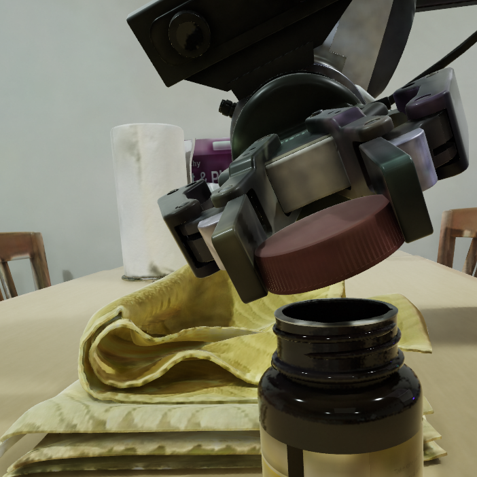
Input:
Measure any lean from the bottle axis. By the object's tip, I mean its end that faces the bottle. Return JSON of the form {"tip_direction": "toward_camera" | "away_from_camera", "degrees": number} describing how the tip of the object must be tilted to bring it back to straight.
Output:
{"tip_direction": "toward_camera", "degrees": 11}
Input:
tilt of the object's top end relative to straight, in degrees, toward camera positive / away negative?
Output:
+11°
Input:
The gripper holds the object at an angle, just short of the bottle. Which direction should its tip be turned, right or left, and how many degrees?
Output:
Left, 19 degrees
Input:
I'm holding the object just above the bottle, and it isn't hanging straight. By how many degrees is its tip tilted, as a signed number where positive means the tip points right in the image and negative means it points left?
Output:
19°
